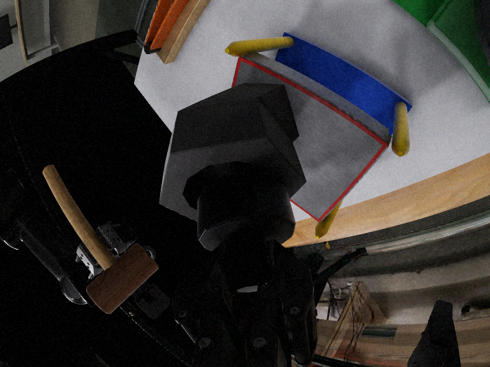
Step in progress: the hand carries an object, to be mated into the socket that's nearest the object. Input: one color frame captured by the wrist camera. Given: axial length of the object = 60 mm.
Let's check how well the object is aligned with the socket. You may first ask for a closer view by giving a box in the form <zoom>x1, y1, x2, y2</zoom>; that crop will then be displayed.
<zoom>120, 80, 360, 320</zoom>
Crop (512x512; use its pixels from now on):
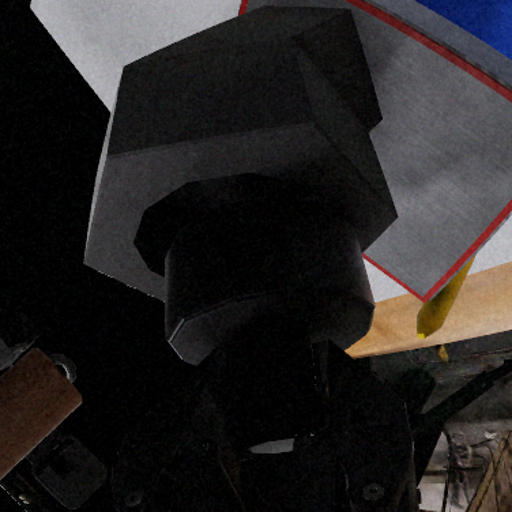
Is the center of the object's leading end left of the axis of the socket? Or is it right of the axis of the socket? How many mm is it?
7 mm right
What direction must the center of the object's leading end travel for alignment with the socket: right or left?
Left
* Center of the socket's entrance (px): (236, 243)
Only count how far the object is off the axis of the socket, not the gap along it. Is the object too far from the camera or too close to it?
Too far from the camera, by 4 mm.
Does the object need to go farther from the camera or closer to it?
Closer to the camera, by 4 mm.
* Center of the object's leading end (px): (261, 253)
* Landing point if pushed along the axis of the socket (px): (260, 247)
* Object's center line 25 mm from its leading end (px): (271, 325)
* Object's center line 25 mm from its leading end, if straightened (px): (270, 325)
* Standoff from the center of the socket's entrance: 2 mm
